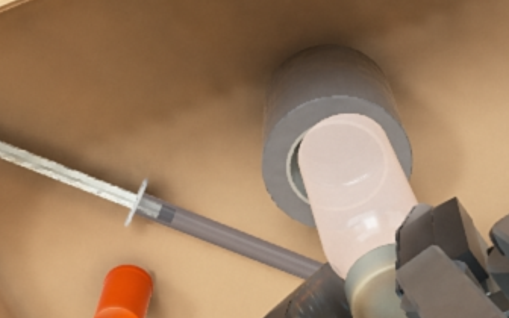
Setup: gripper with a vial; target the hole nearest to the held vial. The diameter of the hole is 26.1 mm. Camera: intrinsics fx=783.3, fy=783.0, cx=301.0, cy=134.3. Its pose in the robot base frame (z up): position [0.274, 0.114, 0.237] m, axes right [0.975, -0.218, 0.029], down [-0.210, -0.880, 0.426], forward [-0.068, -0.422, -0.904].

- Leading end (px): [341, 148]
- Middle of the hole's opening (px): [337, 166]
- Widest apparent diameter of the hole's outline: 95 px
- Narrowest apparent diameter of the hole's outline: 83 px
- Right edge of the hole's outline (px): [384, 159]
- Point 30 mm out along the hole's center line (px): [346, 224]
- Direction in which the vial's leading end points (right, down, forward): [-0.18, -0.57, 0.80]
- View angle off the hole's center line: 28°
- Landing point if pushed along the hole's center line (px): [337, 123]

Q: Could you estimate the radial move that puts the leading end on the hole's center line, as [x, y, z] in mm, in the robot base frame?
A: [-2.6, -12.9, 0.0]

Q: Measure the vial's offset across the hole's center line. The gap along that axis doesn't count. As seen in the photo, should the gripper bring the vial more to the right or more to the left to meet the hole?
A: It should bring it more to the left.

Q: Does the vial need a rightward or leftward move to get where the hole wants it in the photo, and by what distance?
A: Leftward, 2 mm

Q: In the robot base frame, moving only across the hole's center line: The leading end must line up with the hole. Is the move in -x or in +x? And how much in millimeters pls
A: 3 mm -x

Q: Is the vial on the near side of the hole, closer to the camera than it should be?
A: Yes

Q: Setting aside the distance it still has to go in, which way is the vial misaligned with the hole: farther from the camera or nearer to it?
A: Nearer

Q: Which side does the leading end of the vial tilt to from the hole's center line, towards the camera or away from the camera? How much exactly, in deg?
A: 11° towards

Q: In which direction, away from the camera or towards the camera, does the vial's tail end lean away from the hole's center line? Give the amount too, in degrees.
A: 11° away

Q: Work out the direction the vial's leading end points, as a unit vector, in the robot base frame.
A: [-0.11, 0.20, -0.97]

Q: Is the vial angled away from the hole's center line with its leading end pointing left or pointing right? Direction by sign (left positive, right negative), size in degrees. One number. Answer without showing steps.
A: 7

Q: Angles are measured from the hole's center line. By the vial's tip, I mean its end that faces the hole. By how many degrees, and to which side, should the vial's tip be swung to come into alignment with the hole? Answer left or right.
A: 7 degrees, right
